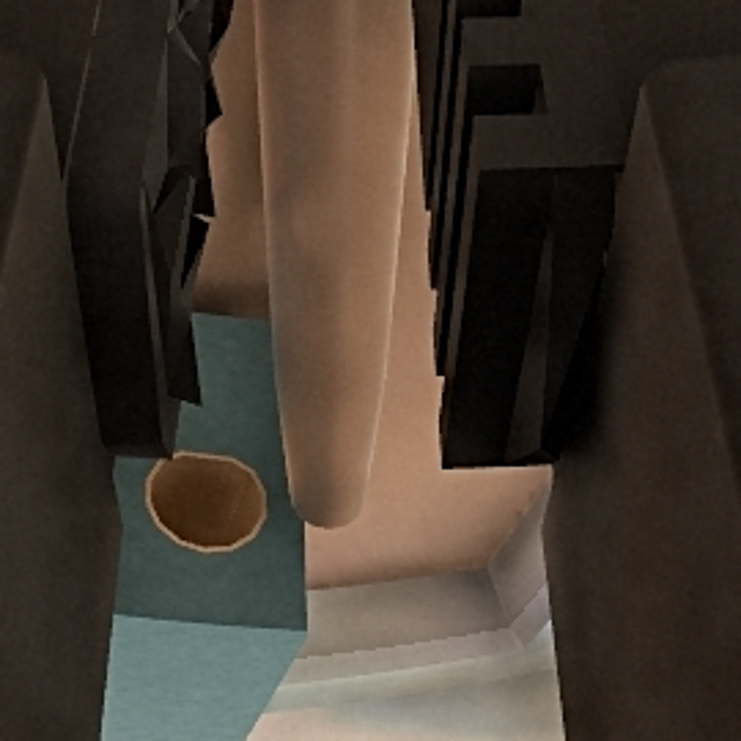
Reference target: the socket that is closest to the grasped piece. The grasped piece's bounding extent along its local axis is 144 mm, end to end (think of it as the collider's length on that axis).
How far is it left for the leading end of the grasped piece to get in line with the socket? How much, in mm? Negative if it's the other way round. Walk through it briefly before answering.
Leading end at (327, 505), socket at (205, 499)
Gap along the axis ≈ 3.0 mm
Pushed straight in, it lands at (320, 520)
Its miss has a component of 114.5 px right
Scale that way ≈ 12.77 px/mm
Offset = 114.5 / 12.77 = 9.0 mm
Answer: 9.0

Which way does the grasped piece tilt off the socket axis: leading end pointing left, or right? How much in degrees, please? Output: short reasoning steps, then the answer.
Leading end at (327, 505)
50 mm back along its center line: (333, 90)
If it were straight, that would be at (506, 108)
The difference has a component of 168.8 px left
At about 18.22 px/mm, that's 168.8 / 18.22 = 9.3 mm
Its rear end leans asin(9.3 / 50) = 11° that way, so its leading end points right
Answer: 11° right
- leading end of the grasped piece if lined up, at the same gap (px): (210, 483)
